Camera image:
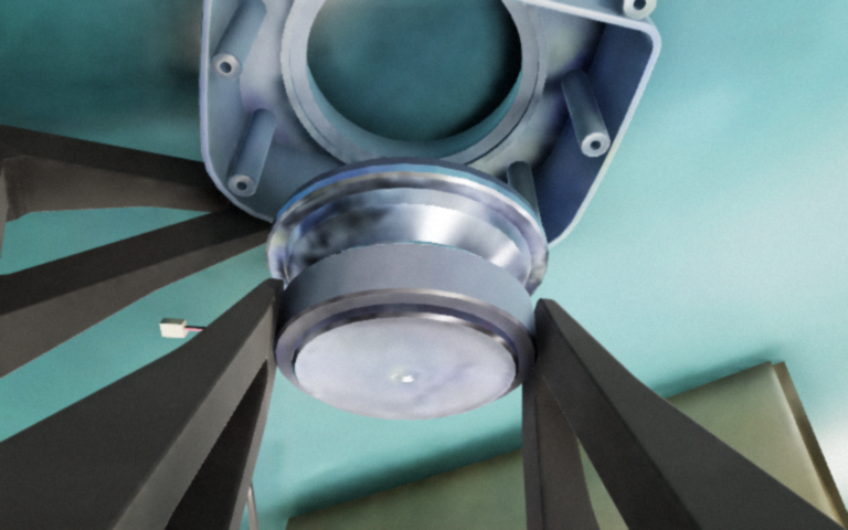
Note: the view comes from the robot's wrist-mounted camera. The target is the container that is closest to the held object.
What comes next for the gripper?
Swing the held object's tail end 12.4° nearer to the camera, pivoting on its leading end. Shift the held object 18.1 mm nearer to the camera. Then push it straight in.
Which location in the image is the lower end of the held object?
(407, 253)
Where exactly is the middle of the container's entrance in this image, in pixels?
(412, 130)
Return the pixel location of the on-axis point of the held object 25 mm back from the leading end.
(405, 369)
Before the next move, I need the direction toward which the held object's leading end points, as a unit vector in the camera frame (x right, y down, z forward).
[0.00, -0.81, 0.59]
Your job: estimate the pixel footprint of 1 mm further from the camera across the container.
4.6
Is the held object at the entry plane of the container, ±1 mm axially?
no
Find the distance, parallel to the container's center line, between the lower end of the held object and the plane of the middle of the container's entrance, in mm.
15.1 mm
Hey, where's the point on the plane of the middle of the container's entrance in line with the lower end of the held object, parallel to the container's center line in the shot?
(409, 205)
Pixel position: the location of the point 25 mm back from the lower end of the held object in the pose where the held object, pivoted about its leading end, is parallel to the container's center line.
(404, 351)
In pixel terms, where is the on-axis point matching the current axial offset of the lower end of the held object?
(410, 174)
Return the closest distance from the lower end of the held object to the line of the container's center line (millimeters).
18.1 mm
